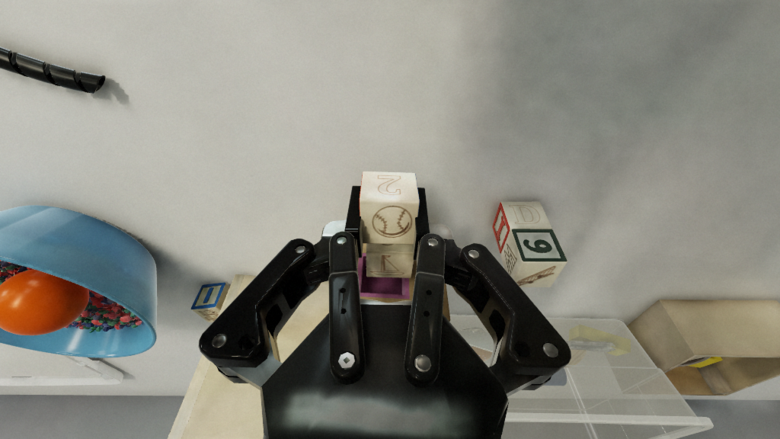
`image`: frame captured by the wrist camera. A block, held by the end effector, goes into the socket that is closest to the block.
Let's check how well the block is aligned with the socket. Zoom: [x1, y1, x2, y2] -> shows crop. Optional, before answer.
[280, 140, 490, 350]
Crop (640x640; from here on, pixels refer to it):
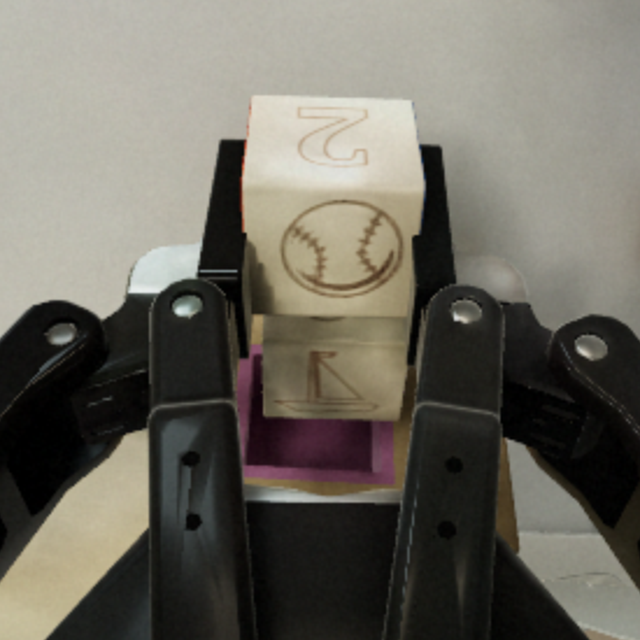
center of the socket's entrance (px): (314, 410)
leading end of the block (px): (327, 268)
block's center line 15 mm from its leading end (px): (330, 205)
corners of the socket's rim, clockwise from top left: (252, 354), (378, 361), (381, 472), (242, 465)
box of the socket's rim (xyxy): [242, 354, 381, 472]
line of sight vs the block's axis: 51°
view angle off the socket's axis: 34°
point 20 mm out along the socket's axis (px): (319, 359)
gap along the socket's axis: 52 mm
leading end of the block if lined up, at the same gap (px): (330, 259)
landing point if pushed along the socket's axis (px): (311, 419)
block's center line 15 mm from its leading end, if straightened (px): (332, 213)
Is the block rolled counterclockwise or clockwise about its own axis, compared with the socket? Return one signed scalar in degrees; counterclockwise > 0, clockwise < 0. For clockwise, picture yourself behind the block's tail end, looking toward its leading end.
+1
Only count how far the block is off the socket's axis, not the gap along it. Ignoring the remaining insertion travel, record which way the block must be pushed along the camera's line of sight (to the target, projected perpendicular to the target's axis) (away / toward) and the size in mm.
Away, 2 mm
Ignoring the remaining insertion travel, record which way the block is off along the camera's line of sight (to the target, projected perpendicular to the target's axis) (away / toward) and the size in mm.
Toward, 2 mm
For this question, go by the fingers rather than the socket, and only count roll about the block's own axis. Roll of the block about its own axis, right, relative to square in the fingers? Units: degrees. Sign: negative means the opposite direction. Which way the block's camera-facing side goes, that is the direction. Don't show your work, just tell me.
+1
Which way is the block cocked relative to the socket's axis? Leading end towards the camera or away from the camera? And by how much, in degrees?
9° towards
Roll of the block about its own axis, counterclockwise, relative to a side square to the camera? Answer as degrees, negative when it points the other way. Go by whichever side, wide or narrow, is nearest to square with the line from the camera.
+2
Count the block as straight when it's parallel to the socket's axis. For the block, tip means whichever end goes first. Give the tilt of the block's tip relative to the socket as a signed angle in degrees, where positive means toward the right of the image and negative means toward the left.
+3°
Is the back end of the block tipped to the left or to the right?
left
